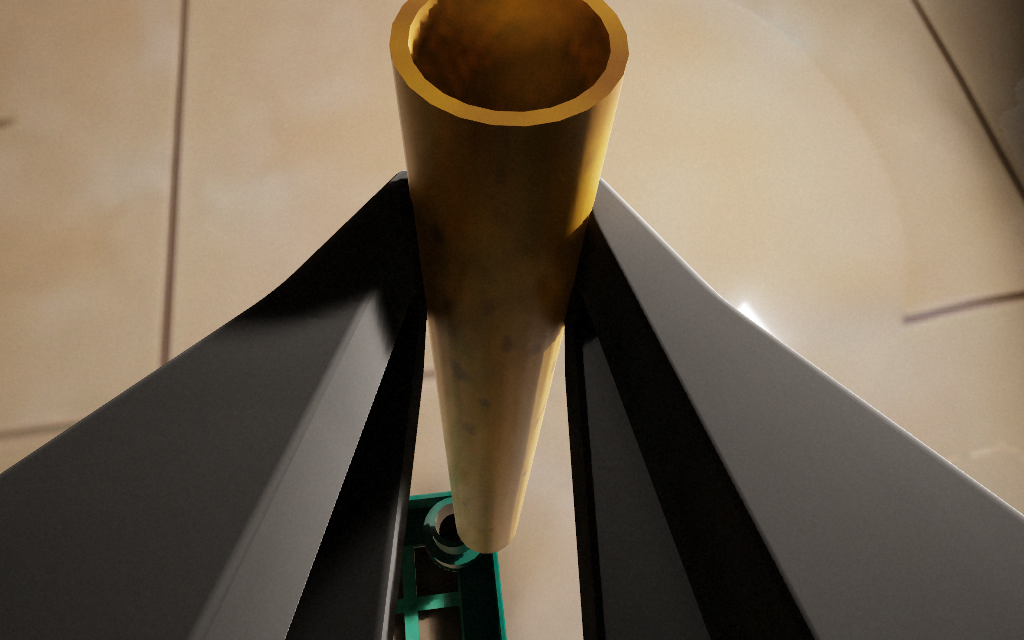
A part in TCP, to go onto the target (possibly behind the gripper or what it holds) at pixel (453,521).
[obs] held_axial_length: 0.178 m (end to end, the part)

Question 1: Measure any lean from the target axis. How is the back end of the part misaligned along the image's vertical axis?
Tilted up
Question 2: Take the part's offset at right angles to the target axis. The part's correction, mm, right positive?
-10.7 mm
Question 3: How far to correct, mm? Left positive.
10.7 mm
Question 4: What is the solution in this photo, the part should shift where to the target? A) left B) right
A
